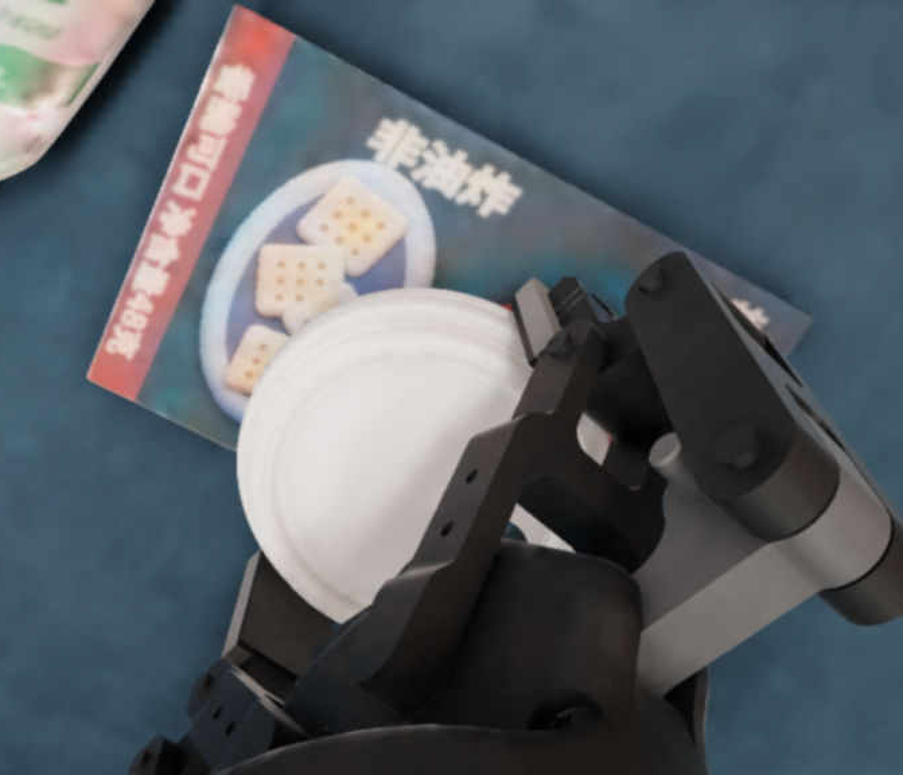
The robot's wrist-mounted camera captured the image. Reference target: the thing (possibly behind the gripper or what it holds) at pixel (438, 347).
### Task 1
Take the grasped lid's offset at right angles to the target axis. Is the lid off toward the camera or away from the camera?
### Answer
away from the camera
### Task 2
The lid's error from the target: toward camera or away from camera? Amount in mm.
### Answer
Away from camera, 23.7 mm.
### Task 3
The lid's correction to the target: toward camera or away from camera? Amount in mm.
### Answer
Toward camera, 23.7 mm.
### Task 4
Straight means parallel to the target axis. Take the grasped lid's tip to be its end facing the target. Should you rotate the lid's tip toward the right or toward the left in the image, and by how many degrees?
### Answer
Toward the left, 2°
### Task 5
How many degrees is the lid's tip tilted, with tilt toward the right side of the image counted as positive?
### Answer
2°
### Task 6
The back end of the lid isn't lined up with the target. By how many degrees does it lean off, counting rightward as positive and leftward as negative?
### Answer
-2°
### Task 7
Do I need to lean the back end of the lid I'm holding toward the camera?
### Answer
Yes.
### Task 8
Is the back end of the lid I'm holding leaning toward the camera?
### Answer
No.
